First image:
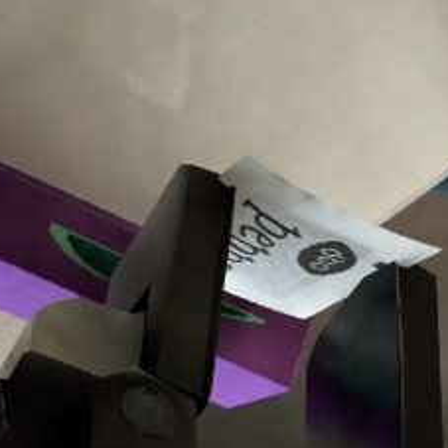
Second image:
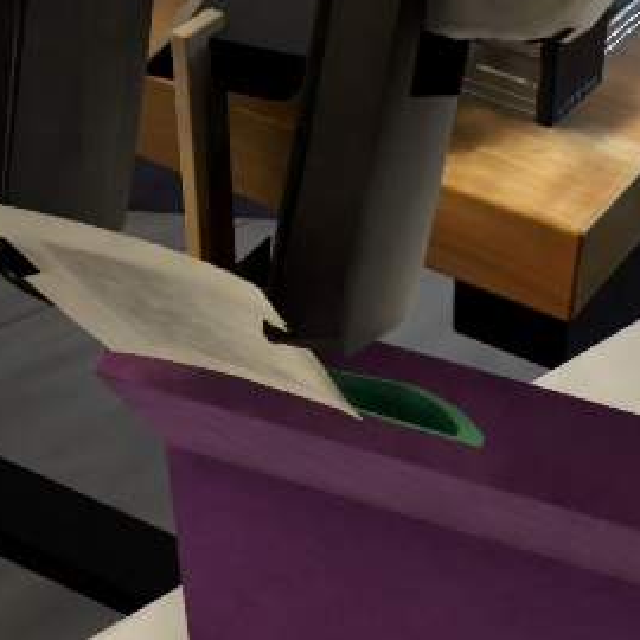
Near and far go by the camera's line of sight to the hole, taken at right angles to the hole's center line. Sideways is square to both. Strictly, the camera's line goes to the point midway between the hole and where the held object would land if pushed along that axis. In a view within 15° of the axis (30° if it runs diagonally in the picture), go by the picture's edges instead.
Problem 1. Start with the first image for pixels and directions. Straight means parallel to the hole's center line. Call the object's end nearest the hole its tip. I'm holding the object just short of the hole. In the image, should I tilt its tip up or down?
Up

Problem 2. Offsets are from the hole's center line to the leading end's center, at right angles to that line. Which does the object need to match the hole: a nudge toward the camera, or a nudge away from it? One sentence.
It needs a nudge toward the camera.

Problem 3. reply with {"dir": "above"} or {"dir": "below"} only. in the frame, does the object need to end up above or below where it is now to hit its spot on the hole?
{"dir": "above"}

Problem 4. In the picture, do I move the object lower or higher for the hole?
Move it higher in the picture.

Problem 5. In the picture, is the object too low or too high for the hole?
It's too low in the picture.

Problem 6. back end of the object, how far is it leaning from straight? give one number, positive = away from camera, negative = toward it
+2.6°

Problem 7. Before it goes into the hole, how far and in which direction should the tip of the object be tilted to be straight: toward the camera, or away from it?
2.6° away from the camera
